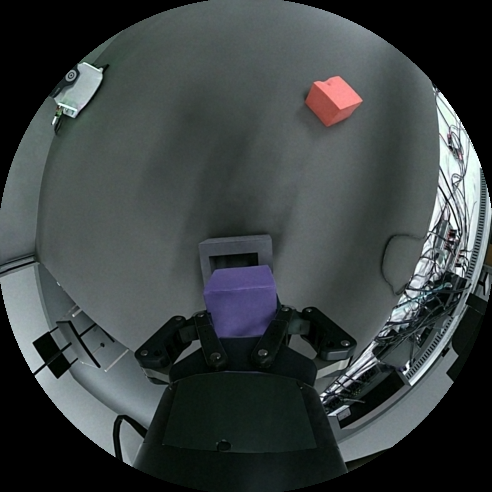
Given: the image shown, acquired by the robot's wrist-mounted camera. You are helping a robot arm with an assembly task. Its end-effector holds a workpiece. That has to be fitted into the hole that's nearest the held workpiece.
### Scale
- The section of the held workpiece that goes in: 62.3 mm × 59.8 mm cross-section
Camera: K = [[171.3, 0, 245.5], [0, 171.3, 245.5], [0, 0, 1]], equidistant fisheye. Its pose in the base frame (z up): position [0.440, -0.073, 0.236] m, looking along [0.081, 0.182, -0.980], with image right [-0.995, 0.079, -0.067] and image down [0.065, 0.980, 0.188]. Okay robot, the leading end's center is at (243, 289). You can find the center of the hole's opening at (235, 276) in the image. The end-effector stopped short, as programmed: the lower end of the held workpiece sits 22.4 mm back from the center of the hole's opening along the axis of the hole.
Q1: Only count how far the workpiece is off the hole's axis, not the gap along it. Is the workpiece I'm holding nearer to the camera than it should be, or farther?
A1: It's farther than it should be.
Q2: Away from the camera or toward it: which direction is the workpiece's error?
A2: Away from the camera.
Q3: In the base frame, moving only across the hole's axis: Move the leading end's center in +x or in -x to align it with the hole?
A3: +x
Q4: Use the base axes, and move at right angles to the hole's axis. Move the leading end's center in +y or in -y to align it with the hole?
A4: -y
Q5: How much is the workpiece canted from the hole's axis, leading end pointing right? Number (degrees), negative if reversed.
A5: -5
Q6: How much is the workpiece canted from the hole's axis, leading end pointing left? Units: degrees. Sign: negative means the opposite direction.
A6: 5
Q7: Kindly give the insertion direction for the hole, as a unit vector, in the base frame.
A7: [0.00, 0.00, -1.00]
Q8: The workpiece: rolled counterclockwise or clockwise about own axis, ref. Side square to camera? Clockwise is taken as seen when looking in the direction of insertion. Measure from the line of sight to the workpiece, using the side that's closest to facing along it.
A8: counterclockwise
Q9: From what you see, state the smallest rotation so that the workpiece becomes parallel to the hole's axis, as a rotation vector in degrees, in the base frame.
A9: [1, 5, 0]
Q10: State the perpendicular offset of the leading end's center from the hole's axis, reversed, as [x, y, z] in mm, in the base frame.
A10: [11.6, -8.4, 0.0]
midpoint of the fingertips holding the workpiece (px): (243, 300)
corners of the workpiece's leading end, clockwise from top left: (214, 268), (267, 264), (269, 307), (221, 311)
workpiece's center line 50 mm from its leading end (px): (243, 312)
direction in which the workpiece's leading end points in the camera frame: [-0.02, -0.20, 0.98]
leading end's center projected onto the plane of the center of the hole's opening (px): (244, 282)
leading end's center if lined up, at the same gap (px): (232, 283)
